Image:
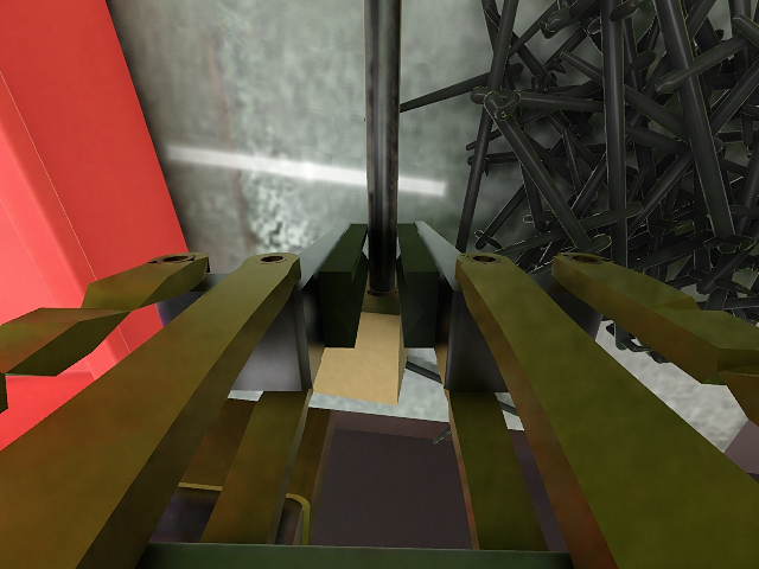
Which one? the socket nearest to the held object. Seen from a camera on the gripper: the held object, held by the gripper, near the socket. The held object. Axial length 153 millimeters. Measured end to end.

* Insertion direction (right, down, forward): [0.00, 0.94, 0.35]

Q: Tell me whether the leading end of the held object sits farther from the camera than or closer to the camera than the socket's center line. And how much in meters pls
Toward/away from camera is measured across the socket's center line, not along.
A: Closer, 0.0015 m
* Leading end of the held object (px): x=382, y=289

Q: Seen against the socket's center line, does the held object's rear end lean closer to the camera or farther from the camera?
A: Closer
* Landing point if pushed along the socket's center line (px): x=382, y=293
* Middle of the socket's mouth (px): x=382, y=292
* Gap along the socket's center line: 0.0020 m
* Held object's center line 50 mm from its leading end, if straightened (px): x=383, y=175
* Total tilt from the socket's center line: 3°
